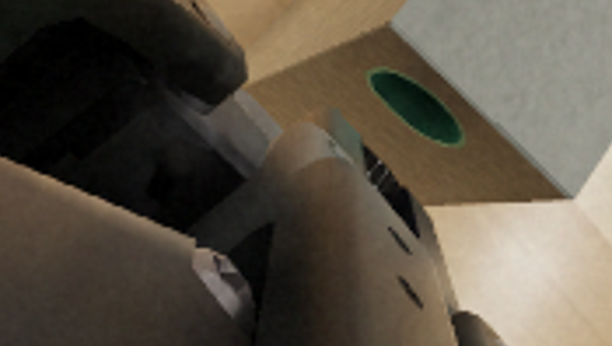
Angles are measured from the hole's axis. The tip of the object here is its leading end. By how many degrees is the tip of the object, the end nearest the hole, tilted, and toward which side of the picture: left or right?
7° to the right
